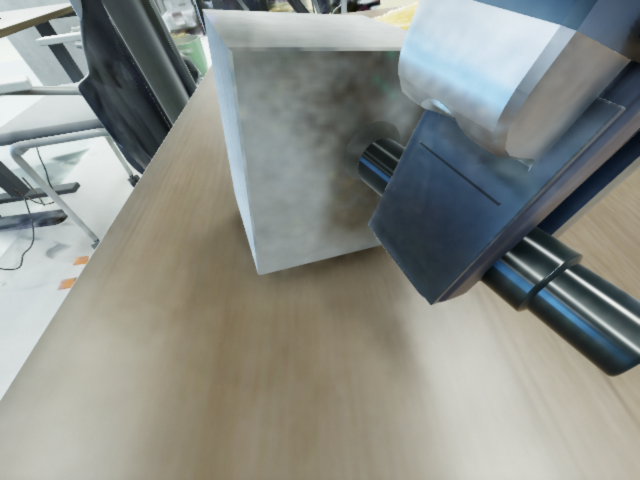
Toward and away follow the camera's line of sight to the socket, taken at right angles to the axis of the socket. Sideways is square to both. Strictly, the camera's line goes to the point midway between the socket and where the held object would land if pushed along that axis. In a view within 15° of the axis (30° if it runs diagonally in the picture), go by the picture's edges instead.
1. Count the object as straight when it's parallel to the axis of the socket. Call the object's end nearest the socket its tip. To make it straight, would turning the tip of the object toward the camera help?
No

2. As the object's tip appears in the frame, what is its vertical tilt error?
Tip tilted down

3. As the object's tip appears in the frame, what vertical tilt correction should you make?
Tip tilted up

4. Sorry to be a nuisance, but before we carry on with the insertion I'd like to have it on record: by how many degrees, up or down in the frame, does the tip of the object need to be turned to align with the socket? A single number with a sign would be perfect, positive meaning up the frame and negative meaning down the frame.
+6°
